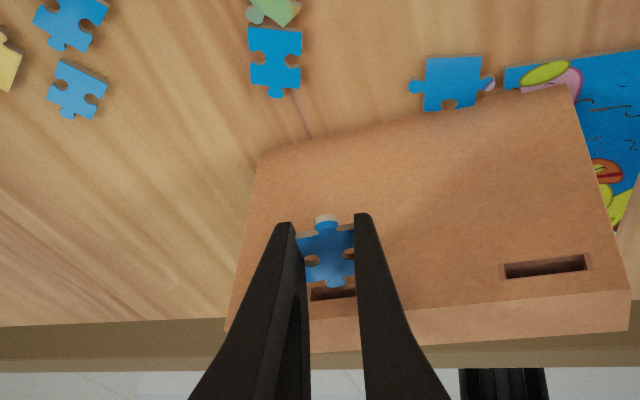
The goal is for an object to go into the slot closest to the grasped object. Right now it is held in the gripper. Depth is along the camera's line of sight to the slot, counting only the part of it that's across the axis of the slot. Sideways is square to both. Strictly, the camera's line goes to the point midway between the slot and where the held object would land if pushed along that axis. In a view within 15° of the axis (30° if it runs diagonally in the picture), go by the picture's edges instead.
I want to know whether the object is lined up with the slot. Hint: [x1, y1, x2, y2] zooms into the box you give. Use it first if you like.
[200, 130, 420, 350]
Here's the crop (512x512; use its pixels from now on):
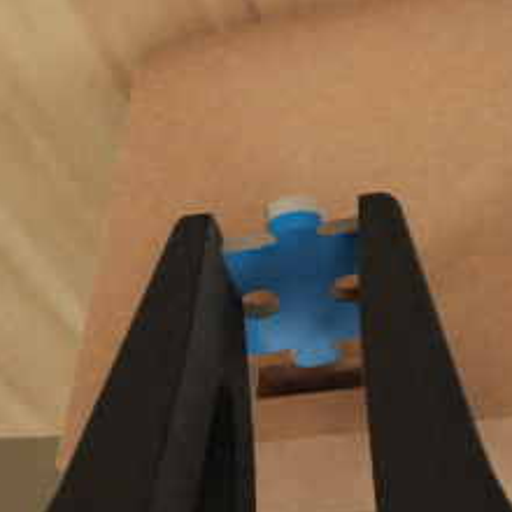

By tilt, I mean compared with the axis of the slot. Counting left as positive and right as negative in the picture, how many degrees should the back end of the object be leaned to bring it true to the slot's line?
14°

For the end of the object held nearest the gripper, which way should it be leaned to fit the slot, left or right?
left

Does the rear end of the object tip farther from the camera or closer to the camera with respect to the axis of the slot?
Closer

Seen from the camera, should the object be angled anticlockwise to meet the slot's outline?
No

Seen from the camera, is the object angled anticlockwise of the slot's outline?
Yes

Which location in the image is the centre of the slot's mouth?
(326, 375)

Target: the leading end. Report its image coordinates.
(316, 359)

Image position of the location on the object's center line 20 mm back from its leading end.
(300, 263)

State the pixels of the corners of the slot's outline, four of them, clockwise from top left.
(259, 367), (398, 350), (397, 383), (256, 399)

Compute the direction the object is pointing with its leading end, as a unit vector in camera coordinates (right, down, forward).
[0.10, 0.61, 0.79]

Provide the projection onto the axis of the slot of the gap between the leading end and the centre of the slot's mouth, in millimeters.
4

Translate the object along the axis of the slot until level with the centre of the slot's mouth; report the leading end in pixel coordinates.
(329, 374)

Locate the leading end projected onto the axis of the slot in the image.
(313, 359)
